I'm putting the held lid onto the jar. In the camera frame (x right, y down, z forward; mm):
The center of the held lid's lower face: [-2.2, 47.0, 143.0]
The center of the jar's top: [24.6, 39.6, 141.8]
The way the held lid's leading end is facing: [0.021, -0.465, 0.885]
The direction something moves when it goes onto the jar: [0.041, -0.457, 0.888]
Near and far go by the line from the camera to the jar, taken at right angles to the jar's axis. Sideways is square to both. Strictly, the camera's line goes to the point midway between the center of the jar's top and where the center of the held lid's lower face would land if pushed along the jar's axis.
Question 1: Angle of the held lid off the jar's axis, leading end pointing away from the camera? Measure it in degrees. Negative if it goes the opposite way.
-1

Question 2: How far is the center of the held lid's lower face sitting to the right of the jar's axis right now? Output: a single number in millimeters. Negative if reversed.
-27.1

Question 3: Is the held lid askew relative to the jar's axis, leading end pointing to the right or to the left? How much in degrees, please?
1 degree left

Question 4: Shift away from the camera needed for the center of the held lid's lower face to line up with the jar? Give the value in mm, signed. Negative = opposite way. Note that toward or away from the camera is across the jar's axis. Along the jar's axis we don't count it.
-5.3
